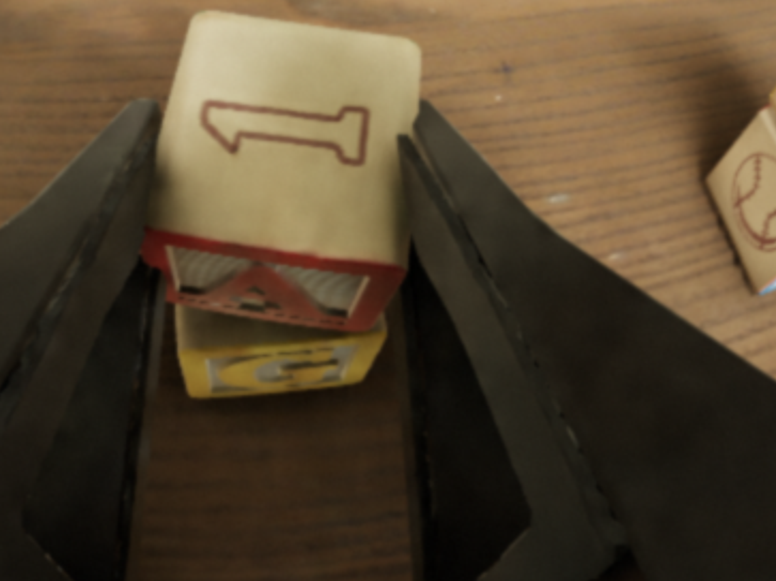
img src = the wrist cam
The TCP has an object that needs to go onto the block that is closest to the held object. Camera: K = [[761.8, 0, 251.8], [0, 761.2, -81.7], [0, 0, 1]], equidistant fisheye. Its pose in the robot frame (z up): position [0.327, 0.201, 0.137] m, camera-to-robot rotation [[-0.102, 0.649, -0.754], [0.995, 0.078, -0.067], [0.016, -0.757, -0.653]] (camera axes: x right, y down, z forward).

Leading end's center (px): (278, 223)
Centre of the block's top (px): (273, 250)
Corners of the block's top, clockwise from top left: (172, 170), (352, 156), (387, 333), (180, 353)
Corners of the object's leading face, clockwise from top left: (202, 121), (384, 148), (365, 334), (159, 301)
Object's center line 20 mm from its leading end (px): (285, 165)
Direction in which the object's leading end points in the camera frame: [-0.02, 0.70, 0.71]
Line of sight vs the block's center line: 24 degrees
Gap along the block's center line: 4.0 mm
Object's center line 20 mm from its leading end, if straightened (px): (285, 153)
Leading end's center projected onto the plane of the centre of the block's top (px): (277, 235)
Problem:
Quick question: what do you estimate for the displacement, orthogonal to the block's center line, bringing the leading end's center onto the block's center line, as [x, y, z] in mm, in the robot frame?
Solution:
[2.7, -0.3, 0.0]
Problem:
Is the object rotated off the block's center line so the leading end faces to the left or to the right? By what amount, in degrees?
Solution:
1 degree left
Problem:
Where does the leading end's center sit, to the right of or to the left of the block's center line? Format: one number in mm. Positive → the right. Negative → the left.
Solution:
0.3
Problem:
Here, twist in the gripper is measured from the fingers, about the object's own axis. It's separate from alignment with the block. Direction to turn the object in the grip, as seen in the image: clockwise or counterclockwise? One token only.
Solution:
counterclockwise
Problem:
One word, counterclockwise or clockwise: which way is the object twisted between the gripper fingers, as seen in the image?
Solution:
clockwise
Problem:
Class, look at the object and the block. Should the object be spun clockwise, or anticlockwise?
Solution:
anticlockwise
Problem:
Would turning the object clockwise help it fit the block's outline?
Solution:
No.
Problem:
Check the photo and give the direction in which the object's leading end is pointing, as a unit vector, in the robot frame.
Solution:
[-0.08, -0.01, -1.00]
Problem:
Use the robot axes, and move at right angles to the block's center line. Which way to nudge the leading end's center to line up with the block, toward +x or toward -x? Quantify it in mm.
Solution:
2.7 mm +x
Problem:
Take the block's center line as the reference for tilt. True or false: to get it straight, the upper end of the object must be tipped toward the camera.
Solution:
False
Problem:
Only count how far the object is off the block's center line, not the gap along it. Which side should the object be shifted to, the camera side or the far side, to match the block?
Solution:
The camera side, 2.7 mm.
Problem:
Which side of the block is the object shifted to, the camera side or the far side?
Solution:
The far side, 2.7 mm.
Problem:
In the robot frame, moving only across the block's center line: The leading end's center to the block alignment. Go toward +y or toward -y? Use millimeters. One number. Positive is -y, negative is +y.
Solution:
0.3
